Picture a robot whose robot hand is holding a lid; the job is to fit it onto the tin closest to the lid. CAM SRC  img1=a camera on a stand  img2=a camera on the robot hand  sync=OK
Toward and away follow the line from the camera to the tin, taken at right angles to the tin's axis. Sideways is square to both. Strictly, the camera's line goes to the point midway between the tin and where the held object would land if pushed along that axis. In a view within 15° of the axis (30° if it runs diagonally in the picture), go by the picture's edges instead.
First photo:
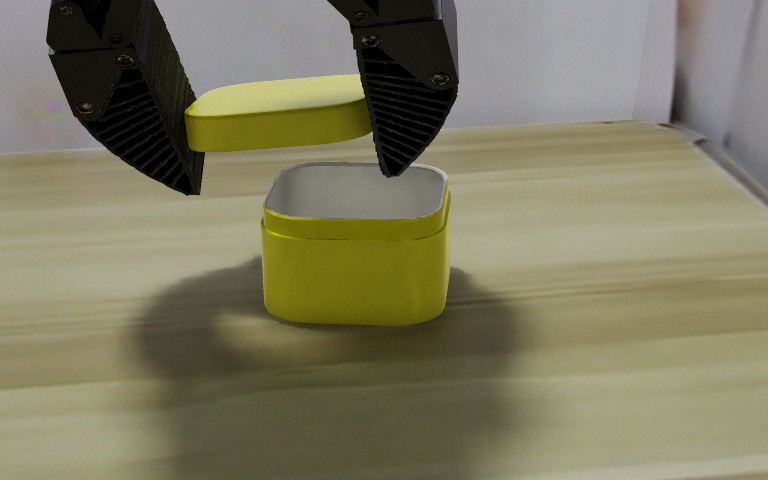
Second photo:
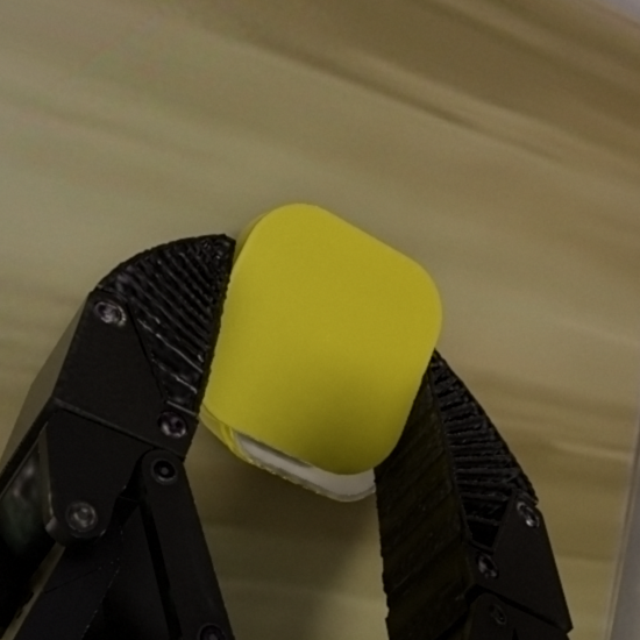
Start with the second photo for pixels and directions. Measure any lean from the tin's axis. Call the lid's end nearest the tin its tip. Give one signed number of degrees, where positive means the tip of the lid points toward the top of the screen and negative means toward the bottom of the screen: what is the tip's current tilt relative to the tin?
-6
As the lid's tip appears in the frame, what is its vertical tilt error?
Tip tilted down
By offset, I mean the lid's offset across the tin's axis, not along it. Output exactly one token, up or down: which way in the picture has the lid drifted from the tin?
up
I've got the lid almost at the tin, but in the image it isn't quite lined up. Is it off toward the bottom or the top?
top
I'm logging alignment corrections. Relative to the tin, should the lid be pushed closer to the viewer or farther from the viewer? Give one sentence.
It should be pushed farther from the viewer.
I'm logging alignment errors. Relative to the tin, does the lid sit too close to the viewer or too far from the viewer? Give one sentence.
It sits too close to the viewer.
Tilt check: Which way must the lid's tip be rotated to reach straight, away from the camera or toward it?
The tip must be rotated 5° toward the camera.
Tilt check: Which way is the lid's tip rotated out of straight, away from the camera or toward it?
The tip is rotated 5° away from the camera.
